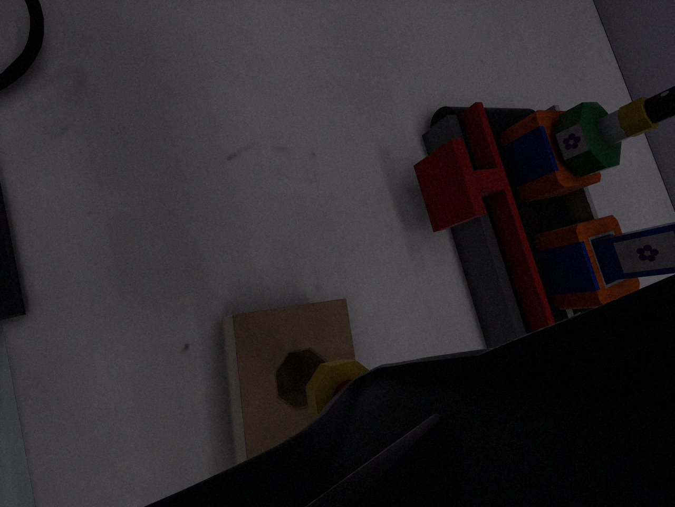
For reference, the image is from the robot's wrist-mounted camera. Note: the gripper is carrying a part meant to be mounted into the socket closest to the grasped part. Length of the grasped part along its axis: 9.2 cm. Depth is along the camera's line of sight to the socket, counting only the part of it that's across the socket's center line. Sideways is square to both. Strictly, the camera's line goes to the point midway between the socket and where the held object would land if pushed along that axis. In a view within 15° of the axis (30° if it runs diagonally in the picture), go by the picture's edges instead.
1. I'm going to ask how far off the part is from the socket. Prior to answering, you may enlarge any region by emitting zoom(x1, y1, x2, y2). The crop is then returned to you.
zoom(240, 310, 370, 440)
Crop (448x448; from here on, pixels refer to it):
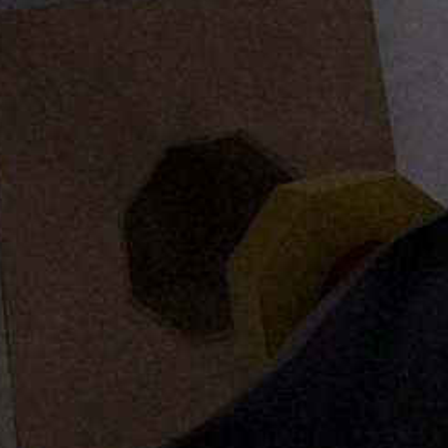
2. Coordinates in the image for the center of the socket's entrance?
(217, 235)
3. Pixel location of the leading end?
(287, 265)
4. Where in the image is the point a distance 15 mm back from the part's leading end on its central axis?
(327, 283)
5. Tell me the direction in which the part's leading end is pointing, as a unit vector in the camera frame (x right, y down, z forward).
[-0.31, 0.25, 0.92]
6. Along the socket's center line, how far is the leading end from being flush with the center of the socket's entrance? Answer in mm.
24 mm
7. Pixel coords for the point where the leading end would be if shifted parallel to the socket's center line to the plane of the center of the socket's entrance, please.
(215, 236)
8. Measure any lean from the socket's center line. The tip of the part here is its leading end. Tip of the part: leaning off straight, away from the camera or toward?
Away
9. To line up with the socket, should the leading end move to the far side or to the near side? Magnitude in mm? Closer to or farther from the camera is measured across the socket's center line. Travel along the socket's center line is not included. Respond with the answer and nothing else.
0 mm
